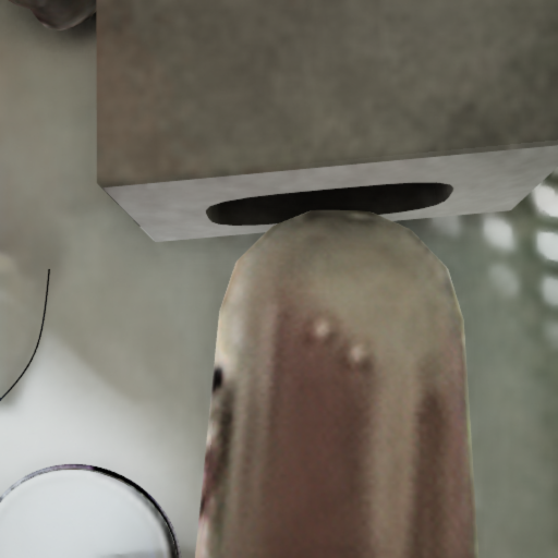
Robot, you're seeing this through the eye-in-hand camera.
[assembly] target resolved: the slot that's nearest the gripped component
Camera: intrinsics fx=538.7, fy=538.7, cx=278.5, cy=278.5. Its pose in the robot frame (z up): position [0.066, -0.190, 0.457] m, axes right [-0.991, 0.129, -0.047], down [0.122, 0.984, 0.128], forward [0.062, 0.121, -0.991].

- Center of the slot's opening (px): (328, 205)
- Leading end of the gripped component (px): (341, 214)
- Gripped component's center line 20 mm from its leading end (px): (338, 344)
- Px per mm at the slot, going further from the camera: 2.2
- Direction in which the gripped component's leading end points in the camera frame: [0.06, -0.94, 0.34]
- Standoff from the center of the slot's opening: 1.7 mm
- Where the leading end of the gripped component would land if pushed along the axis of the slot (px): (339, 204)

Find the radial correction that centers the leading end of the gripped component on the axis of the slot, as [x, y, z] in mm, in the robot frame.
[1.8, 0.0, -0.2]

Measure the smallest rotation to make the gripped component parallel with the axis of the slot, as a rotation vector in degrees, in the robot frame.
[-8, -2, 7]

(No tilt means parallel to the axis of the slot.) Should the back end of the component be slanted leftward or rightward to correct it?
It should be slanted rightward.

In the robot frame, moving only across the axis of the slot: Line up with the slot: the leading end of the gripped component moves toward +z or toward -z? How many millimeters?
-z, 0.2 mm

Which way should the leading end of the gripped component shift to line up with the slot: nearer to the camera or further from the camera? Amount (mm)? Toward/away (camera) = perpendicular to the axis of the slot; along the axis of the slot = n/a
Further, 0.1 mm

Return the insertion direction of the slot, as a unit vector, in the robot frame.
[-0.03, -0.94, -0.34]

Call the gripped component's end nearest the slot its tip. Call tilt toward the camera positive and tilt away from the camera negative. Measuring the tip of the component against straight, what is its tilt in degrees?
-9°

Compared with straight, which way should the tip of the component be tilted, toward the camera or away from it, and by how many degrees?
Toward the camera, 9°
